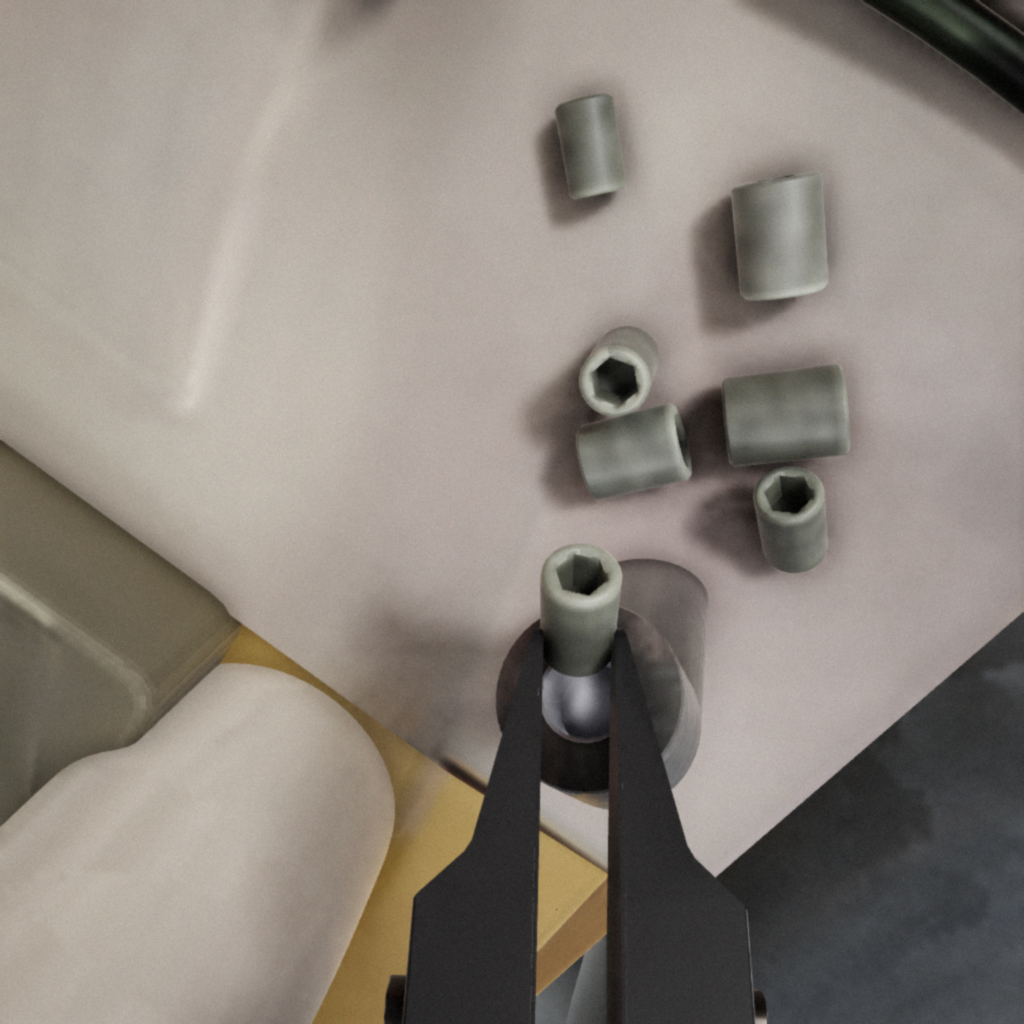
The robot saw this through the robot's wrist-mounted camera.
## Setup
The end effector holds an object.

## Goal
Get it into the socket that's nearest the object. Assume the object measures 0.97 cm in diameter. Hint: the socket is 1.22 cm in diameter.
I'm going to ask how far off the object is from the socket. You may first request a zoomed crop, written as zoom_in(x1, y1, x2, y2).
zoom_in(410, 470, 700, 760)
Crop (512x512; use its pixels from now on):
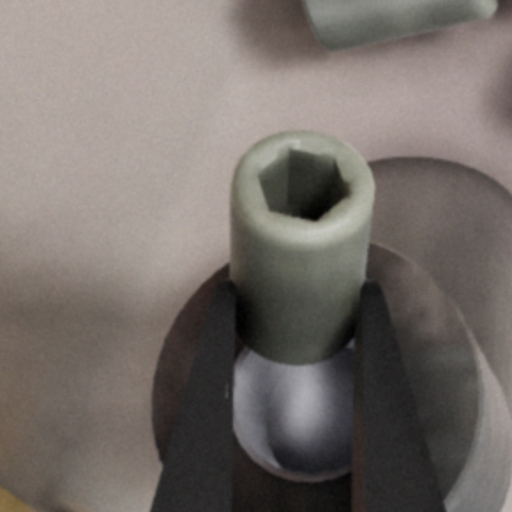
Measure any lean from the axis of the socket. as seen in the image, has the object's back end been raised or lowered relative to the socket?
it's been raised.
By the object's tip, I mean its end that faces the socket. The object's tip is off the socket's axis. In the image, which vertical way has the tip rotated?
Down
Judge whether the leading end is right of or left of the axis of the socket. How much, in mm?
right, 0.4 mm
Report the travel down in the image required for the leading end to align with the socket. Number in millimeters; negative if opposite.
+4.7
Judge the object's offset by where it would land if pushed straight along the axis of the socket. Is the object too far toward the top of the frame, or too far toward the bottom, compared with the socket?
Too far toward the top
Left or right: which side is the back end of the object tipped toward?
Right
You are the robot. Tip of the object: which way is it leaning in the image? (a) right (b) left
b
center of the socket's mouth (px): x=310, y=394
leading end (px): x=295, y=313
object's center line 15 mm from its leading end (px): x=301, y=194
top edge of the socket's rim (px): x=308, y=317
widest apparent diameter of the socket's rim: 159 px
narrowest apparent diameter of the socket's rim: 153 px
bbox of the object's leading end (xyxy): [229, 259, 360, 370]
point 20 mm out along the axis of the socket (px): x=245, y=331
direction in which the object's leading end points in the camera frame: [0.02, 0.66, 0.75]
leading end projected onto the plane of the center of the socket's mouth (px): x=314, y=335
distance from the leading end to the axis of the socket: 4.7 mm
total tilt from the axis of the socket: 23 degrees
